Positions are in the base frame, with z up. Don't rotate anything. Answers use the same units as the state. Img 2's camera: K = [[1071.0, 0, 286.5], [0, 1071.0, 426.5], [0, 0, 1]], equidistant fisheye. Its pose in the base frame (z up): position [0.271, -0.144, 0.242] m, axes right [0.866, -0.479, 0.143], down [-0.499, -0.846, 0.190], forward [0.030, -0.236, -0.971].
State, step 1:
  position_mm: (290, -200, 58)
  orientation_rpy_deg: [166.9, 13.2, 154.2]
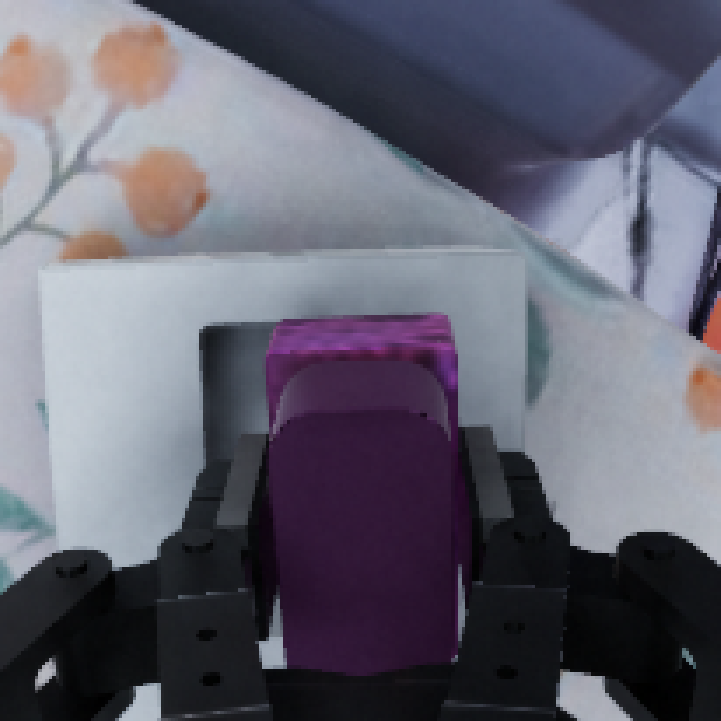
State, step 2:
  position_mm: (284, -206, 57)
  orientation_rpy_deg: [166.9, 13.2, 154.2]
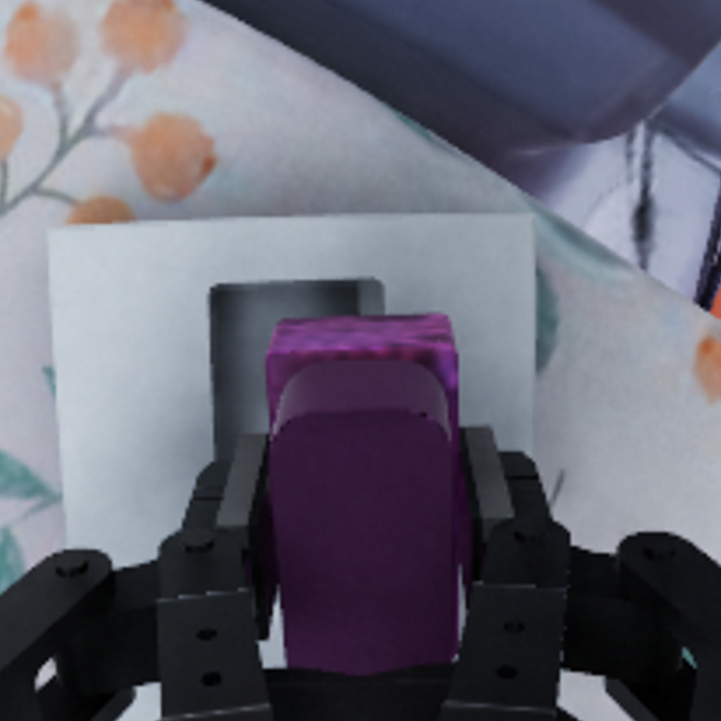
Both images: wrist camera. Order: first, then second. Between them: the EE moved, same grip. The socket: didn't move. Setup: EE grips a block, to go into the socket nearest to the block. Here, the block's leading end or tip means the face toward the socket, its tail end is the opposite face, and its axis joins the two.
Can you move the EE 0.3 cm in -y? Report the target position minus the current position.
(0, -3, 0)
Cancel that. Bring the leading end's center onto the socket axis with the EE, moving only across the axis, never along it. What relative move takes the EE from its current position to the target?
(-9, 9, 0)
